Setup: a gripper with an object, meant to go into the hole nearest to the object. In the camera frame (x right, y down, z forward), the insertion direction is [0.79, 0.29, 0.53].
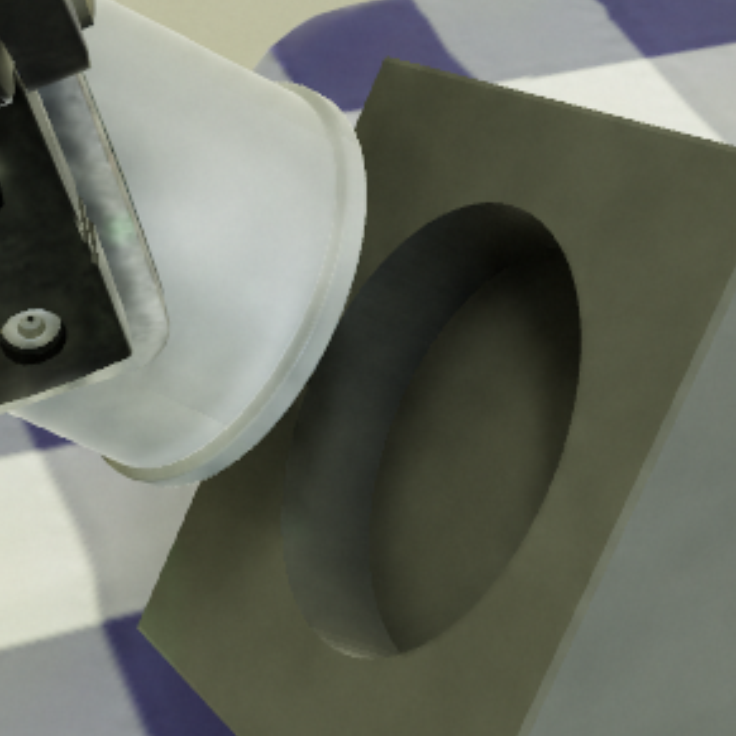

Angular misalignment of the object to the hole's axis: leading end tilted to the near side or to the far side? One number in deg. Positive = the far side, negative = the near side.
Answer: 4.9
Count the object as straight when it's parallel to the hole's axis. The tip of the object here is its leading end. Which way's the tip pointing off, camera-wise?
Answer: Away from the camera.
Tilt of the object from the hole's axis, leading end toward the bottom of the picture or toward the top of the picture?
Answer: down
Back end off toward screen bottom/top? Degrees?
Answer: Toward screen top, 2.8°
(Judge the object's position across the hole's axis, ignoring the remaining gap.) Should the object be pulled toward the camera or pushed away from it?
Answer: pulled
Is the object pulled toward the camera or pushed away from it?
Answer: pushed
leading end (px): x=224, y=287
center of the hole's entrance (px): x=417, y=426
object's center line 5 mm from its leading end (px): x=187, y=269
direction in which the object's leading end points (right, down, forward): [0.73, 0.31, 0.61]
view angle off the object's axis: 59.3°
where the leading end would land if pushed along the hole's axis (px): x=345, y=337
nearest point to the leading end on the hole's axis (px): x=288, y=376
